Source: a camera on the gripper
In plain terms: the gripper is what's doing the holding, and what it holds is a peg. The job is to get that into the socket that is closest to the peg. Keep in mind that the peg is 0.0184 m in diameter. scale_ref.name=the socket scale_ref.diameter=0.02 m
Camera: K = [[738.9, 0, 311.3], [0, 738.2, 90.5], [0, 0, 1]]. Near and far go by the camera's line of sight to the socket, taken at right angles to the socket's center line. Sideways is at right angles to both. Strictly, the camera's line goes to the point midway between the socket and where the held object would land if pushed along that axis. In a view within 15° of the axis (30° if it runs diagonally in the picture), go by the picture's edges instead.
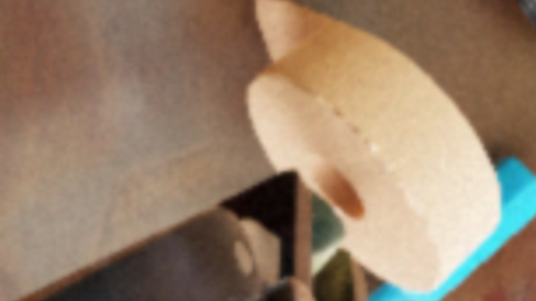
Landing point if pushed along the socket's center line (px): [346, 183]
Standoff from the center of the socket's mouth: 10 mm
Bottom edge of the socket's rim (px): [362, 219]
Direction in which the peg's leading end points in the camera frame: [0.64, -0.62, 0.45]
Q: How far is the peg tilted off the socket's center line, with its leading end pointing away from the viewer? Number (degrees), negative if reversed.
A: 4
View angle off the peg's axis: 69°
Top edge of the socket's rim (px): [308, 155]
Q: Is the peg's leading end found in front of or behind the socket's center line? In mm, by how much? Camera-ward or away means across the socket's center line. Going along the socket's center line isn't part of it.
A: Can't tell exactly from this view: somewhere between 16 mm in front and 5 mm in front. I'd look again from closer, or from another side.
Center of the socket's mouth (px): [335, 187]
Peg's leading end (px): [316, 210]
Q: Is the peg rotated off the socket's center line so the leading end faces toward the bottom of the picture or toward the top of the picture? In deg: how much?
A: 6° up
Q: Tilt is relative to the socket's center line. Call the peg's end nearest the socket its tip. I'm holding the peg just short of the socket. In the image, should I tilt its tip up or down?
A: Down
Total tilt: 8°
